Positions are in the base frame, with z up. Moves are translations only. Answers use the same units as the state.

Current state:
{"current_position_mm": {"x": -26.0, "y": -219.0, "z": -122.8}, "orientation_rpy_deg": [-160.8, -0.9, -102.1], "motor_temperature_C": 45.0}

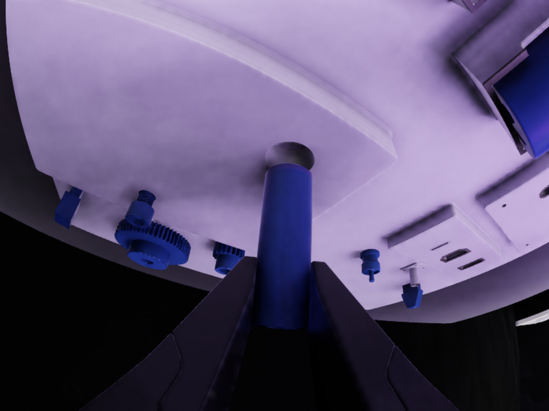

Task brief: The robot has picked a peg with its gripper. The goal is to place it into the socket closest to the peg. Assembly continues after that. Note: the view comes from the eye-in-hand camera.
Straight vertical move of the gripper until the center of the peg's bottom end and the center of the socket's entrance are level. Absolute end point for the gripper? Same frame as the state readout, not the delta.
{"x": -26.0, "y": -219.0, "z": -127.9}
